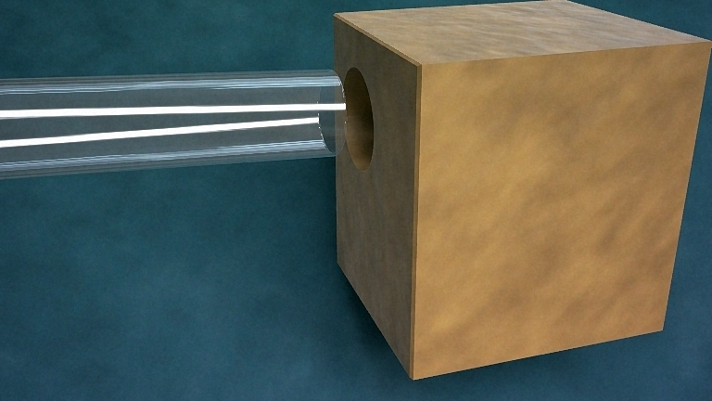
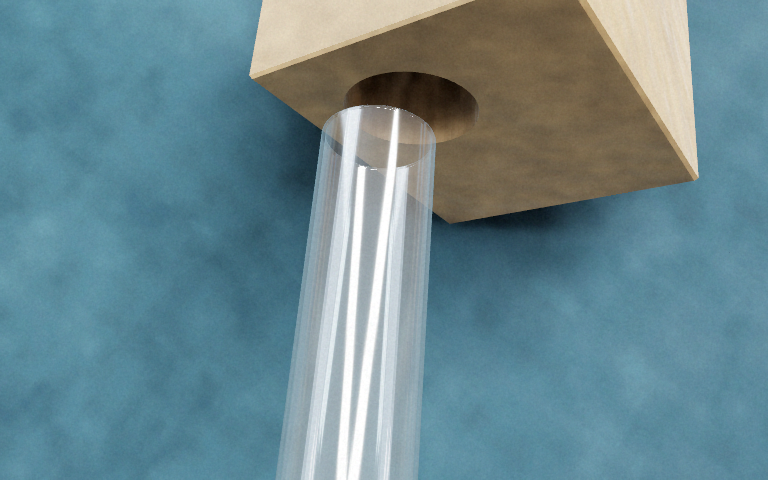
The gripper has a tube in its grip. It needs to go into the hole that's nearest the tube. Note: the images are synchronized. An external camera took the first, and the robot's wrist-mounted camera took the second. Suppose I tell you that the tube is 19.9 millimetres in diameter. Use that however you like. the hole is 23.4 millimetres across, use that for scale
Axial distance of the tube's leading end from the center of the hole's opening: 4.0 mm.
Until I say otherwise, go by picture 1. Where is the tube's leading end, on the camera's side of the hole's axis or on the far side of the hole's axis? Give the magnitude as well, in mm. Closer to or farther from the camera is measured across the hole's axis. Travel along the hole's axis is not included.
5.9 mm to the far side
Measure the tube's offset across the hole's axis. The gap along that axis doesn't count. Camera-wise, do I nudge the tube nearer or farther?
nearer
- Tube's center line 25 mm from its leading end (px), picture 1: x=224, y=118
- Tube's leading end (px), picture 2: x=378, y=138
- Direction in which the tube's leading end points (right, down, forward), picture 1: [0.93, -0.09, 0.35]
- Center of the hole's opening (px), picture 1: x=357, y=119
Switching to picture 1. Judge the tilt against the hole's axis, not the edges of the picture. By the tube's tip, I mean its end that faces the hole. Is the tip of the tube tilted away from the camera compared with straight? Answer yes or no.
yes
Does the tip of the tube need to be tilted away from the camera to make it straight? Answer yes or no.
no
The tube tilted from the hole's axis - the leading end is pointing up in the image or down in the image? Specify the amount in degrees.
2° down
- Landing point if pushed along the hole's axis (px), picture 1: x=349, y=111
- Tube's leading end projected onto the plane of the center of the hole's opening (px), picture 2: x=380, y=118
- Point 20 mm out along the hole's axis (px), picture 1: x=269, y=128
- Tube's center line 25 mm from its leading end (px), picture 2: x=366, y=268
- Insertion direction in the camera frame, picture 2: [0.09, -0.93, 0.37]
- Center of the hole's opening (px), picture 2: x=411, y=110
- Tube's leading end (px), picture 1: x=332, y=113
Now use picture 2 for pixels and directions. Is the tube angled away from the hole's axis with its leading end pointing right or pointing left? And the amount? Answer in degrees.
1° left
